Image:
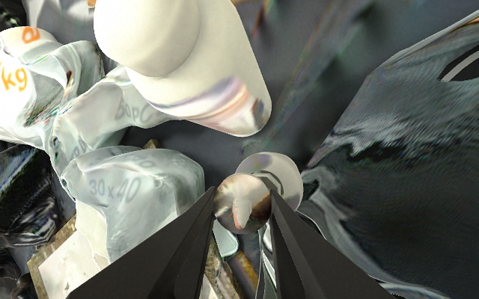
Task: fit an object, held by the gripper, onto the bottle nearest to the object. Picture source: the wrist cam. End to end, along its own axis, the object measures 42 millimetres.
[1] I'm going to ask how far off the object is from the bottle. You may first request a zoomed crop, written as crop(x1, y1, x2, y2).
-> crop(190, 150, 320, 280)
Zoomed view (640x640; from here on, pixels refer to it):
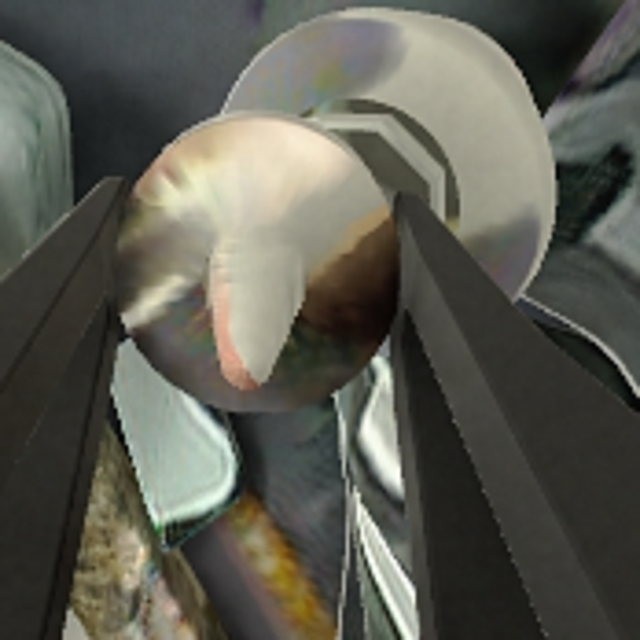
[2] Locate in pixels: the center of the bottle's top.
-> x=344, y=214
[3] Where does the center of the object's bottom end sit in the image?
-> x=258, y=238
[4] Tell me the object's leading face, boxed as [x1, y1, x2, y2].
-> [131, 109, 388, 368]
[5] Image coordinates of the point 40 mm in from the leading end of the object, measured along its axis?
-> x=246, y=360
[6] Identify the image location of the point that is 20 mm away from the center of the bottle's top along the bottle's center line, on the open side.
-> x=316, y=249
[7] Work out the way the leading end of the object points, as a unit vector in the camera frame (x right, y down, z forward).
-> [0.05, 0.02, 1.00]
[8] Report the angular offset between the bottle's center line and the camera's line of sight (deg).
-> 17.0°
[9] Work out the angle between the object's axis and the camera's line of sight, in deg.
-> 15.9°
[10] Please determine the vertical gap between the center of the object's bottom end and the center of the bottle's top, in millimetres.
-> 14.9 mm
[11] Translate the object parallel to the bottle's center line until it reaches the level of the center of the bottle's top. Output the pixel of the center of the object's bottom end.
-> x=285, y=214
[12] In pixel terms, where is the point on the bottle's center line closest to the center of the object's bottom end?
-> x=324, y=239
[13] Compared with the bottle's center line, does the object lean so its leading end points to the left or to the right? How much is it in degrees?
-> left, 14.9°
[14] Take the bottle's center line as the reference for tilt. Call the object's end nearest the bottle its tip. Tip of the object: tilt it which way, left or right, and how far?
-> 14.9° to the right
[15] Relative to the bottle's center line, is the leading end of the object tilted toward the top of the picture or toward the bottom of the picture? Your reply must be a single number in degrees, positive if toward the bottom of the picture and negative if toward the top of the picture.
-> -0.7
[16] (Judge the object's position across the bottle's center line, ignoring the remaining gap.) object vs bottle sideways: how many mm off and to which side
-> 9.6 mm, left
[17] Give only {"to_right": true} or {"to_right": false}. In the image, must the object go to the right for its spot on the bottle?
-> {"to_right": true}
